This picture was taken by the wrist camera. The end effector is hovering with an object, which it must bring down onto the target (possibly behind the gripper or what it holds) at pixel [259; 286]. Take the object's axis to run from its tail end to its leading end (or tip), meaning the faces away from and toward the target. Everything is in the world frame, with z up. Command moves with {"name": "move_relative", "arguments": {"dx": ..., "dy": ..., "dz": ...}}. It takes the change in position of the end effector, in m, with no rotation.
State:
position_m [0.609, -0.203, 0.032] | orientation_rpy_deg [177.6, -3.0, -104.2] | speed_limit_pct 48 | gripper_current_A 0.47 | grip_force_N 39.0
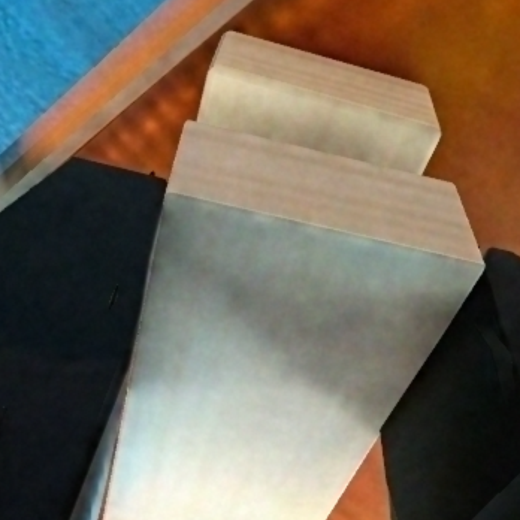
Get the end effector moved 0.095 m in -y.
{"name": "move_relative", "arguments": {"dx": 0.000, "dy": -0.095, "dz": 0.000}}
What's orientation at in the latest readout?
[177.6, -3.0, -104.2]
